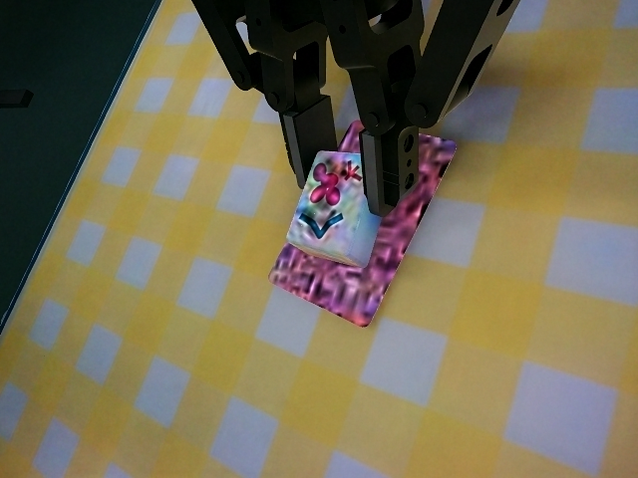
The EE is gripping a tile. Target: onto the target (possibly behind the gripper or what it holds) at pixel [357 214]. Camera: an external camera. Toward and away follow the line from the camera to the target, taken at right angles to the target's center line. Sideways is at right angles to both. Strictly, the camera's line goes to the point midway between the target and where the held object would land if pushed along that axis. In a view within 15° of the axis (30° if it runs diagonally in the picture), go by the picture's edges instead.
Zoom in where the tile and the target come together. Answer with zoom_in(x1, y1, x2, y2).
zoom_in(180, 50, 520, 390)
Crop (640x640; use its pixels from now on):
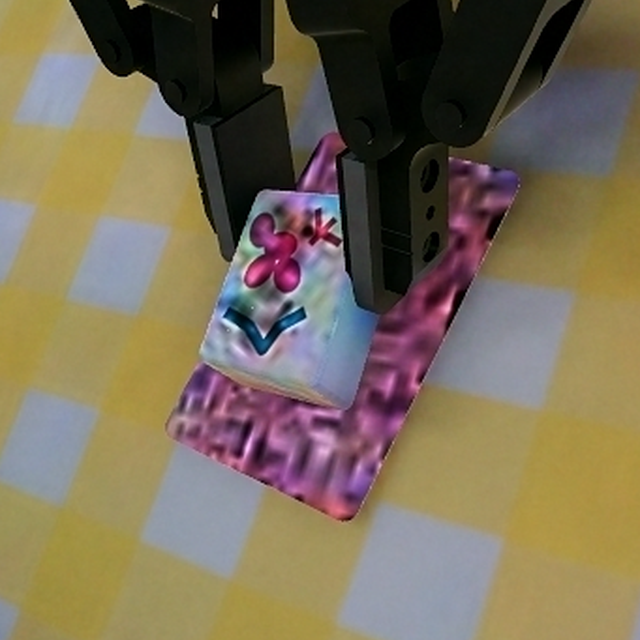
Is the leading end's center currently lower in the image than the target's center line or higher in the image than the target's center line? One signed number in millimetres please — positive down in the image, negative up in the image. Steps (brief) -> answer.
Leading end at [322, 313], target at [332, 310]
Gap along the axis ≈ 3.5 mm
Pushed straight on, it lands at [328, 319]
Its miss has a component of 9.6 px down in the image
Scale that way ≈ 4.26 px/mm
Offset = 9.6 / 4.26 = 2.3 mm
Final answer: 2.3
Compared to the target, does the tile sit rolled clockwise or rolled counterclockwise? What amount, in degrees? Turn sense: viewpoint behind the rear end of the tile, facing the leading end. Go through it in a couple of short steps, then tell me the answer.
Across its leading end, its midline runs from [293, 399] to [350, 231]
Matched to the target, that would run from [281, 395] to [363, 234]
So it's rolled about 9° counterclockwise
Final answer: 9 deg counterclockwise
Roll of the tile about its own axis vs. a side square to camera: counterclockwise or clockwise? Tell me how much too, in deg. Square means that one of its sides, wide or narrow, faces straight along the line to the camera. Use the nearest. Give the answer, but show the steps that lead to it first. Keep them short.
Across its leading end, its midline runs from [293, 399] to [350, 231]
Square to the camera, that would run from [262, 382] to [383, 244]
So it's rolled about 26° counterclockwise
Final answer: 26 deg counterclockwise
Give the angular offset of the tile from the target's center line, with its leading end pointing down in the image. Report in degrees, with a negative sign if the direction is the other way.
0
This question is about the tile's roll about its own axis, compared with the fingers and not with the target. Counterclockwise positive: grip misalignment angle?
+9°
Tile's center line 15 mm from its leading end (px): [293, 289]
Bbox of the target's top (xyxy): [160, 126, 526, 533]
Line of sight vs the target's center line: 33 deg
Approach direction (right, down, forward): [0.47, 0.33, 0.82]
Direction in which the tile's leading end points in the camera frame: [0.47, 0.32, 0.82]
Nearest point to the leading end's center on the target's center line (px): [326, 304]
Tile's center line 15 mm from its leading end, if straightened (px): [294, 288]
